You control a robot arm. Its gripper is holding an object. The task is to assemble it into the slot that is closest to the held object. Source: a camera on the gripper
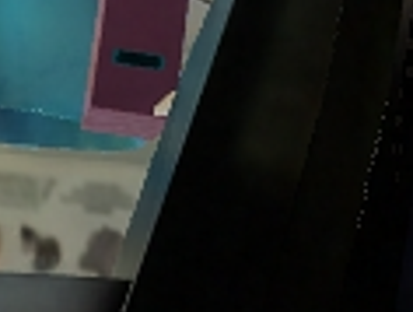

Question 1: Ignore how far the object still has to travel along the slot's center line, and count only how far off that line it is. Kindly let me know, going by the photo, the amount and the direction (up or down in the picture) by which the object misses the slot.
Down, 9 mm
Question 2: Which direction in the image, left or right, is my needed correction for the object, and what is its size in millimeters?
Left, 5 mm
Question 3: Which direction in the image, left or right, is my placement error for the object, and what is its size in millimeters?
Right, 5 mm
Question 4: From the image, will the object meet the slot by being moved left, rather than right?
Yes
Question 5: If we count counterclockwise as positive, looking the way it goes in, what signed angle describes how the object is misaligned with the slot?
12°
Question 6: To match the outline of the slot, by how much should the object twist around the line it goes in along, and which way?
Clockwise, 12°.
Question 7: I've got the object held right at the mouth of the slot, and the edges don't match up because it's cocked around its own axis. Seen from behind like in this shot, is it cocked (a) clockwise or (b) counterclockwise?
b
